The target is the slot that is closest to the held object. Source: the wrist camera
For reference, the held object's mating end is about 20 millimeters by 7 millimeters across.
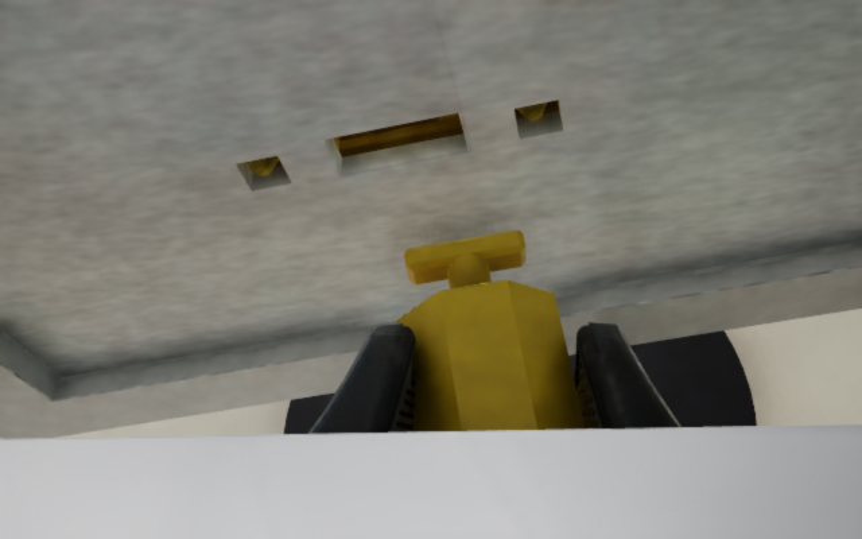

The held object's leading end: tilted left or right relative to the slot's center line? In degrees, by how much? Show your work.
Leading end at (463, 246)
30 mm back along its center line: (494, 414)
If it were straight, that would be at (480, 407)
The difference has a component of 13.8 px right
At about 6.59 px/mm, that's 13.8 / 6.59 = 2.1 mm
Its tail end leans asin(2.1 / 30) = 4° that way, so its leading end points left
Answer: 4 degrees left

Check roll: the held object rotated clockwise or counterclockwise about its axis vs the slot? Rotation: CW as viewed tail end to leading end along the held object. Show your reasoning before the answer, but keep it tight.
Across its leading end, its midline runs from (405, 256) to (522, 236)
Matched to the slot, that would run from (406, 259) to (521, 233)
So it's rolled about 6° clockwise
Answer: Clockwise

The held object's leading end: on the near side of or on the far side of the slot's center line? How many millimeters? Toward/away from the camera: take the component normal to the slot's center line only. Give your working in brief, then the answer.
Leading end at (463, 246), slot at (398, 147)
Gap along the axis ≈ 10.7 mm
Pushed straight in, it lands at (458, 196)
Its miss has a component of 54.2 px to the far side
Scale that way ≈ 3.87 px/mm
Offset = 54.2 / 3.87 = 14.0 mm
Answer: 14.0 mm to the far side

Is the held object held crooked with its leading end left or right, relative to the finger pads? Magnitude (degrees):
9 degrees left

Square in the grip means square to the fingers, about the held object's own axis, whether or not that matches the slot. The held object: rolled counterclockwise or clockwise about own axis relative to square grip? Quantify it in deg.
2 degrees counterclockwise

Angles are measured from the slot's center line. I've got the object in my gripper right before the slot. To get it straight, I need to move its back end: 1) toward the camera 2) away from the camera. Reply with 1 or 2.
1

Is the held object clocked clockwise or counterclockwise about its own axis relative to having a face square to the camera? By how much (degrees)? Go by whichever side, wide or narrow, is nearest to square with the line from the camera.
1 degree clockwise

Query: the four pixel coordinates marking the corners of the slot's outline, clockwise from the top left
(326, 142), (458, 116), (468, 152), (342, 176)

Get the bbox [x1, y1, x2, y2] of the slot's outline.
[326, 116, 468, 176]

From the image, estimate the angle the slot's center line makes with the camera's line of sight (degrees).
48

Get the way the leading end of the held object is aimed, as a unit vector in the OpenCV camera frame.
[-0.14, -0.87, 0.47]
